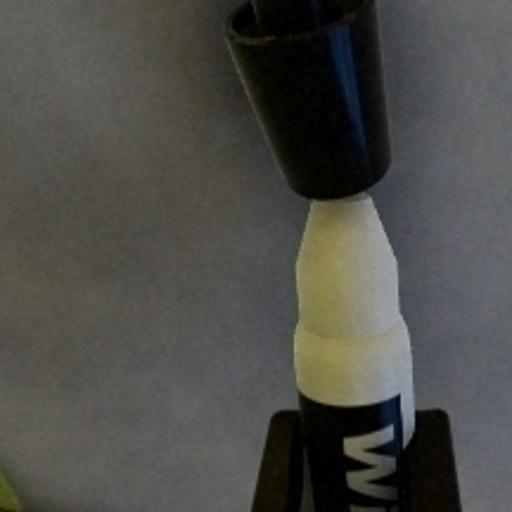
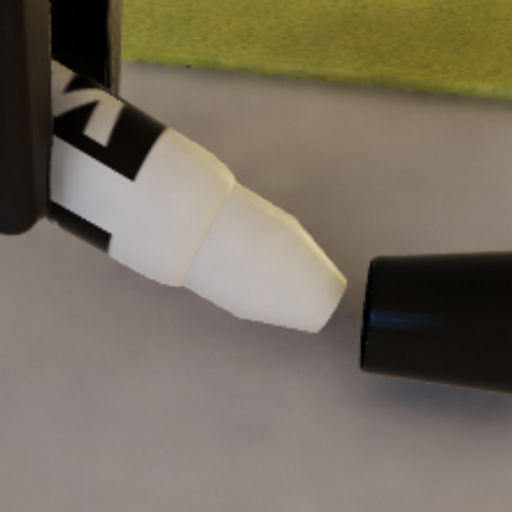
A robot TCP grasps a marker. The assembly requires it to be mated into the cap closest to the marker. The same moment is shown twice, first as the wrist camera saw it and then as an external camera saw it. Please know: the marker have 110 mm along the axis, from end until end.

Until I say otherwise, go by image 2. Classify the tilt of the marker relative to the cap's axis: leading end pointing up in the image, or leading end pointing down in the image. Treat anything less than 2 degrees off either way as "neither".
Down

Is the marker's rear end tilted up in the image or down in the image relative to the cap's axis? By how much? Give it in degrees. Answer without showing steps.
Up, 26 degrees
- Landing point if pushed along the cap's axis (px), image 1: [333, 168]
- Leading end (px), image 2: [330, 306]
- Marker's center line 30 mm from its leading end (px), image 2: [130, 188]
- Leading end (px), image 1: [341, 197]
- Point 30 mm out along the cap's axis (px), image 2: [150, 303]

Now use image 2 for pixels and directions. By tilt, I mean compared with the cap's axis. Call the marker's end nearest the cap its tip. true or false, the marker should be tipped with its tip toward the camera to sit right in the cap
true

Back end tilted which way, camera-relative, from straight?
Toward the camera.
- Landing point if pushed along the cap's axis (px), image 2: [369, 308]
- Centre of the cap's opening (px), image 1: [337, 164]
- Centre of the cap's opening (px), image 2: [368, 315]
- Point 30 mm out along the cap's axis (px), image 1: [376, 308]
